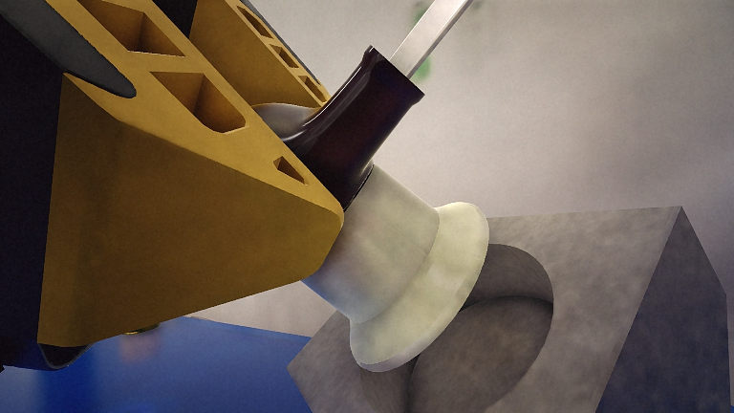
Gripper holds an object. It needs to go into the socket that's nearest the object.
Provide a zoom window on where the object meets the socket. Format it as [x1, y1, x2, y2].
[260, 13, 660, 413]
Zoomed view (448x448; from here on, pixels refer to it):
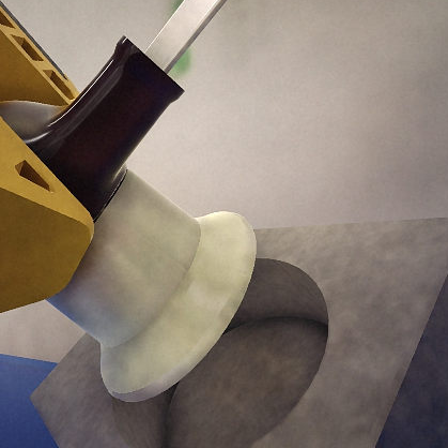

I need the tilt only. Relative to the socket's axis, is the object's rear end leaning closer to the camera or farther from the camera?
Farther

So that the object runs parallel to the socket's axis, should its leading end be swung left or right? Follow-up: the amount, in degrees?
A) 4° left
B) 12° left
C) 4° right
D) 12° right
B

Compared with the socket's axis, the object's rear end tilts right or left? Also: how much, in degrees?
Left, 12°

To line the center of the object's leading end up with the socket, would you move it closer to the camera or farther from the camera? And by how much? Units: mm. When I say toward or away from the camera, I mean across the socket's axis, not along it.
Closer, 9.8 mm

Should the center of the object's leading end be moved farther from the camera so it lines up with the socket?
No
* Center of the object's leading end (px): (174, 299)
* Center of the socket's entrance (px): (204, 340)
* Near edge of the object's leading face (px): (214, 350)
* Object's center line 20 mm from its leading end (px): (107, 247)
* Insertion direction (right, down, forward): [0.61, 0.75, 0.24]
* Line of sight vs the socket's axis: 54°
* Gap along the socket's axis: 6.4 mm
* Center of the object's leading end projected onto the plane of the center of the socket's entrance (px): (189, 318)
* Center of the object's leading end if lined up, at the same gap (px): (187, 319)
